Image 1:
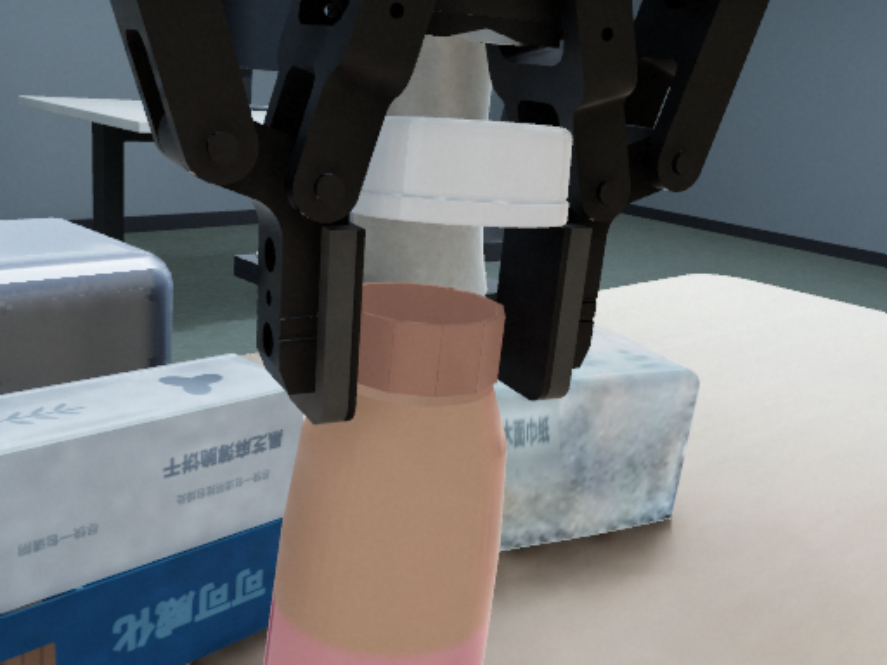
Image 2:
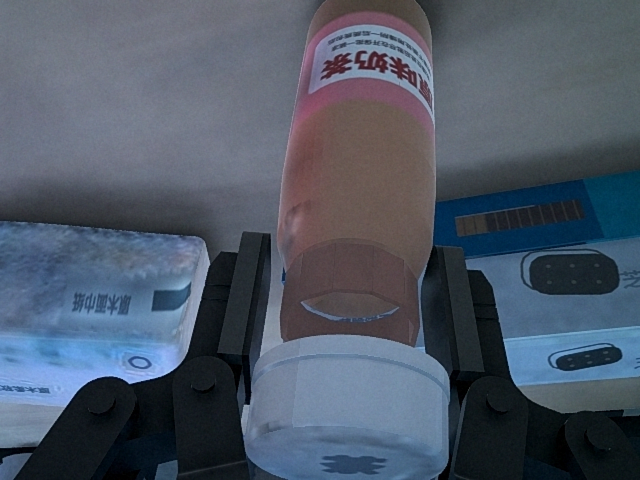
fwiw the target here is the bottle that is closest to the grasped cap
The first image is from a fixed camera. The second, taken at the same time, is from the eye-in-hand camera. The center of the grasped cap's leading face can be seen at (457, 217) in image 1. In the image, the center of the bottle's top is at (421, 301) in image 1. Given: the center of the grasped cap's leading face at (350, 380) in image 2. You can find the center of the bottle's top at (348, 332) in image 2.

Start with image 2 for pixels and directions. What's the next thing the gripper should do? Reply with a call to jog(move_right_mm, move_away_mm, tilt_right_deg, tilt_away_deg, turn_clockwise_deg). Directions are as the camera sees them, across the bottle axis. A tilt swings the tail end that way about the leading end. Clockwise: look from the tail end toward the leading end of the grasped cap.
jog(-0.7, 11.4, 1, -5, 0)
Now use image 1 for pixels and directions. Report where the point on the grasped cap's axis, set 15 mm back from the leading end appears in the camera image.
(462, 135)
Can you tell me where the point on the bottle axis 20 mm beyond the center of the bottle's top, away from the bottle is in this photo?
(429, 203)
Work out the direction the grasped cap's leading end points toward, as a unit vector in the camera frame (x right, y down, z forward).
[-0.06, 0.98, 0.19]
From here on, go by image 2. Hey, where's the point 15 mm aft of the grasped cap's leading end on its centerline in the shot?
(346, 452)
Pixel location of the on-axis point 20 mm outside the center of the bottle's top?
(346, 407)
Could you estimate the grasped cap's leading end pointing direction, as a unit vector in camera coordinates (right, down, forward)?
[0.08, -0.79, 0.60]
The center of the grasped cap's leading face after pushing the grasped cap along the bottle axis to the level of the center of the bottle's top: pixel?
(352, 305)
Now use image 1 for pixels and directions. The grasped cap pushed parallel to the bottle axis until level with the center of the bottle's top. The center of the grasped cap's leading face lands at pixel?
(447, 316)
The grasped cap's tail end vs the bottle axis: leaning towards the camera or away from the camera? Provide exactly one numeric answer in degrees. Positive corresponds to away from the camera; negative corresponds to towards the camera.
5
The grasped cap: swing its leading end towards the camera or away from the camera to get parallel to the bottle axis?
Away
